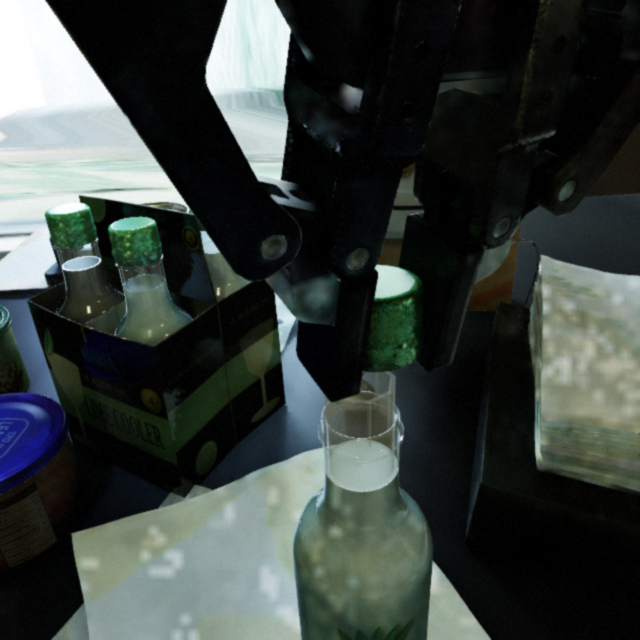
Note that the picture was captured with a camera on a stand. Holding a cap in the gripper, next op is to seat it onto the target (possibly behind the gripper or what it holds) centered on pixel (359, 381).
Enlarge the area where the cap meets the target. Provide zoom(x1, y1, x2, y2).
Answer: zoom(300, 260, 480, 440)
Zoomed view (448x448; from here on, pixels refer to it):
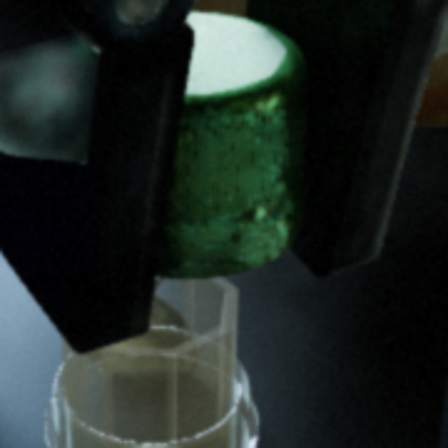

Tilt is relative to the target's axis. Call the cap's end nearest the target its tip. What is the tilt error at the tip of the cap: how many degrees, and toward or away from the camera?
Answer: 2° toward the camera

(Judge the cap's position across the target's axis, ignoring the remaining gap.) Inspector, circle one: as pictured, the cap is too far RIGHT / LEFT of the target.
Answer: Right

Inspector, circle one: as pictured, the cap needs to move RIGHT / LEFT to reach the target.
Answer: Left
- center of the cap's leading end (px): (185, 218)
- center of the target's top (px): (148, 302)
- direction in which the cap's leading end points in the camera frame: [0.05, 0.89, 0.46]
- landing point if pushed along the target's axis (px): (185, 307)
